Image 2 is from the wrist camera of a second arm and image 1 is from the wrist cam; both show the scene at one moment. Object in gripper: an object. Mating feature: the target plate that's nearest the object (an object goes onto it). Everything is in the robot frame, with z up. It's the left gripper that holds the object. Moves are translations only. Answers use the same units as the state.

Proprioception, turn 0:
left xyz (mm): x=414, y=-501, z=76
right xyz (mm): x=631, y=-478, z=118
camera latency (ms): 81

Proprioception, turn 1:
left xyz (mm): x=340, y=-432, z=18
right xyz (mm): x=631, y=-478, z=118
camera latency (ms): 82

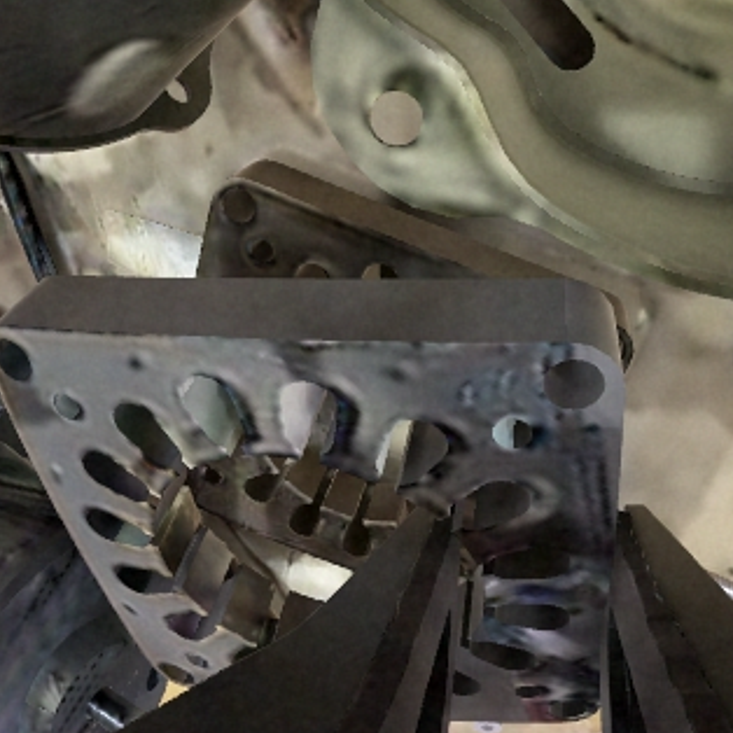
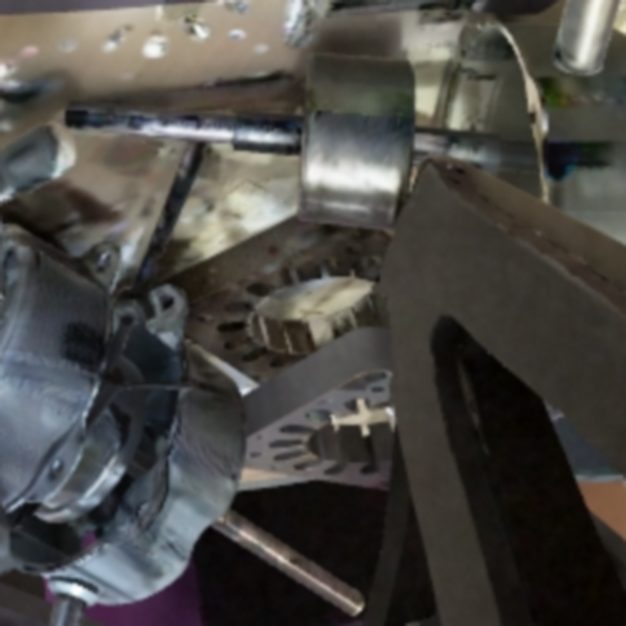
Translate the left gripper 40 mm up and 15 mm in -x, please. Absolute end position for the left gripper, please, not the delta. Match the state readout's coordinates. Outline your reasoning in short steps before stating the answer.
Now at x=340, y=-432, z=18
Move by x=-15, y=0, z=40
x: 340 - 15 = 325
y: -432 + 0 = -432
z: 18 + 40 = 58
Answer: x=325, y=-432, z=58

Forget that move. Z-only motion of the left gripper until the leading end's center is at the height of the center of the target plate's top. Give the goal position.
x=340, y=-432, z=-13
